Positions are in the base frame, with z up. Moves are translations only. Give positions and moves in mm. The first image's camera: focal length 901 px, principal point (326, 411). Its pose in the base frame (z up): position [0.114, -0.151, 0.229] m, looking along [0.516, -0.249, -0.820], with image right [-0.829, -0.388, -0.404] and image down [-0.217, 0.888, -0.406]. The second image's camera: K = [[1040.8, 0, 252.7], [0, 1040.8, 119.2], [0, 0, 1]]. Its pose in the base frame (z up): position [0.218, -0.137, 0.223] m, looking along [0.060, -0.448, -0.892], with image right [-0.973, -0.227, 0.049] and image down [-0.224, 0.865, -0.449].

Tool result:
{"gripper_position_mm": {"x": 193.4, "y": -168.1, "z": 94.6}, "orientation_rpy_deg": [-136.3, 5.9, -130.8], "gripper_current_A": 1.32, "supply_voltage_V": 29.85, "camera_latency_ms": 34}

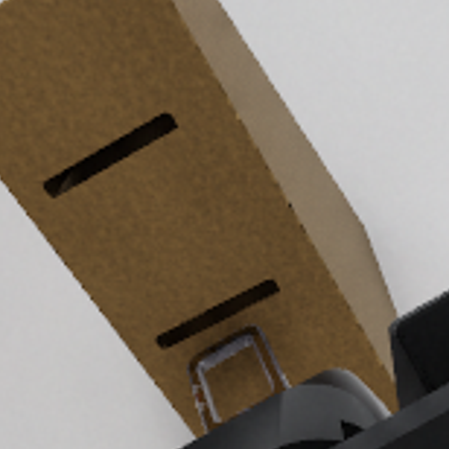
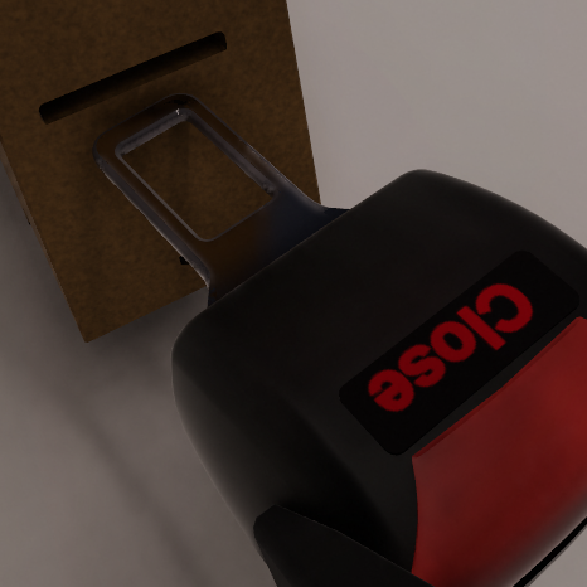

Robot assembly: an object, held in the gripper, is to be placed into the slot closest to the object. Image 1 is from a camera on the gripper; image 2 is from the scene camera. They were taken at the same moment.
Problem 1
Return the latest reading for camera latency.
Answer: 34 ms
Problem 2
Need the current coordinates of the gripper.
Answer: {"x": 193.4, "y": -168.1, "z": 94.6}
